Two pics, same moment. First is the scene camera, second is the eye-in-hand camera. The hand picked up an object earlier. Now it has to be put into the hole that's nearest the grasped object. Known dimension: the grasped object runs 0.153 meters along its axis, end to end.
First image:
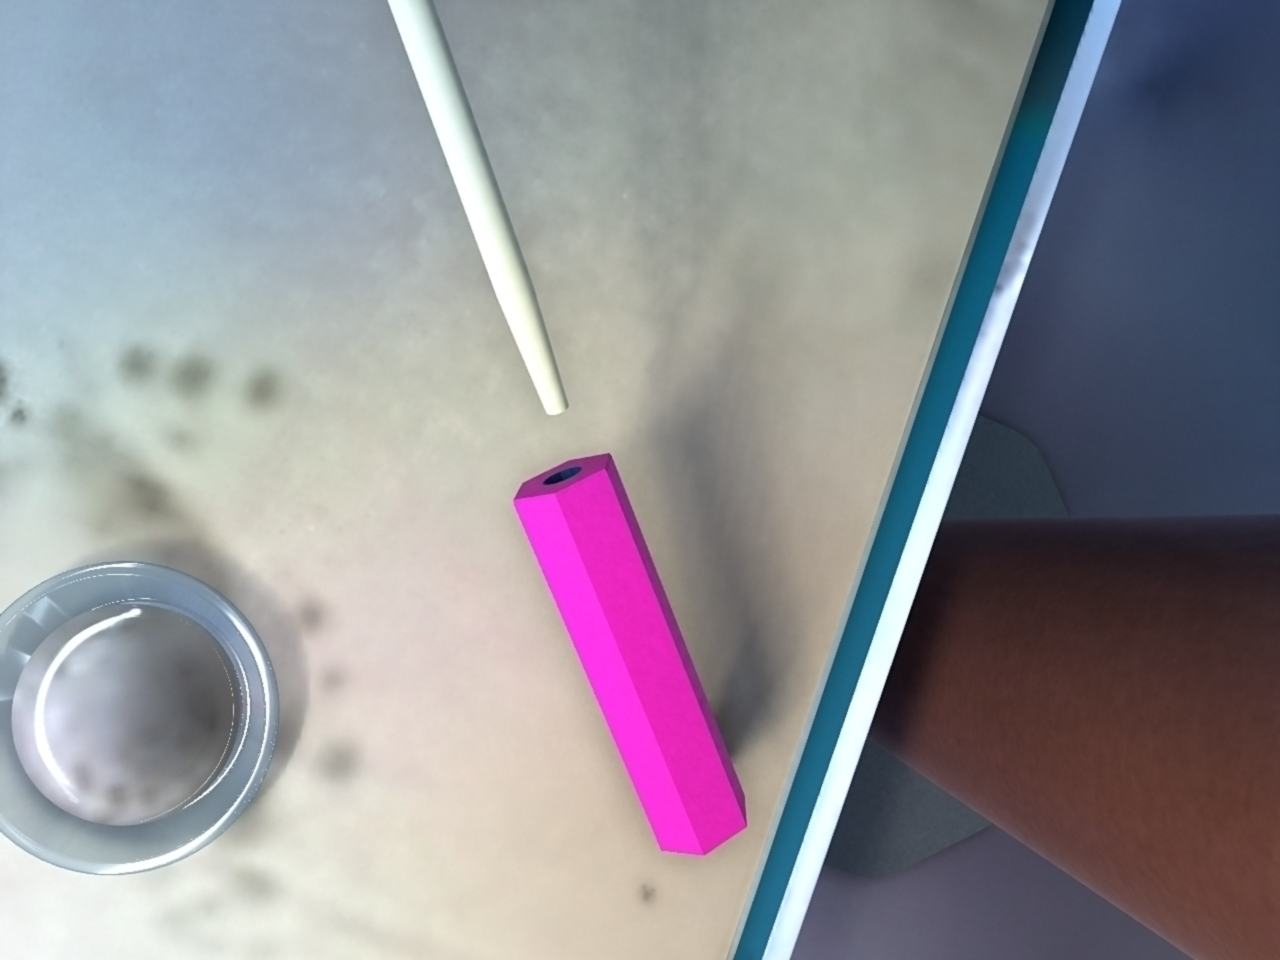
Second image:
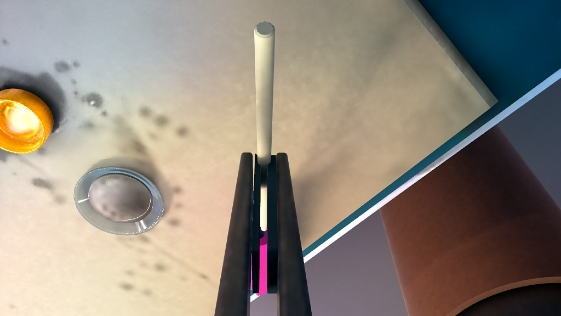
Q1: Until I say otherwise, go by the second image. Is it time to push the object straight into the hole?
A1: Not yet. Tilt the object's back end 15° further from the camera, pivoting on its leading end. Move the object 3 mm to the left and 2 mm further from the camera. Then guide it straight in.
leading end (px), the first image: (558, 411)
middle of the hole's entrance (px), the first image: (562, 475)
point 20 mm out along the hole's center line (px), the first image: (508, 343)
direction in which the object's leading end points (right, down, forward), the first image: [0.27, 0.82, 0.50]
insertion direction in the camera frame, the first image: [0.35, 0.90, 0.26]
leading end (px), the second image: (264, 228)
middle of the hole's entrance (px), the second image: (258, 233)
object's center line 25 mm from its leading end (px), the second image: (264, 212)
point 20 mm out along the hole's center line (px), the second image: (257, 212)
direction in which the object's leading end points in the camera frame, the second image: [-0.03, 0.41, 0.91]
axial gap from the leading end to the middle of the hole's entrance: 9 mm
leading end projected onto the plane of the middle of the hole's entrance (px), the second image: (264, 237)
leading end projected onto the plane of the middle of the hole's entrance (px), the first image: (582, 471)
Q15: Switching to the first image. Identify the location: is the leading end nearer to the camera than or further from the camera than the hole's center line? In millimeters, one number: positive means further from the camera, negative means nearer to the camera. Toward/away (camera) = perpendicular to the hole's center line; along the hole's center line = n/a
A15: -2
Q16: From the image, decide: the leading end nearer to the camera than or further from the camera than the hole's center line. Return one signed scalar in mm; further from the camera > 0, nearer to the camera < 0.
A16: -2
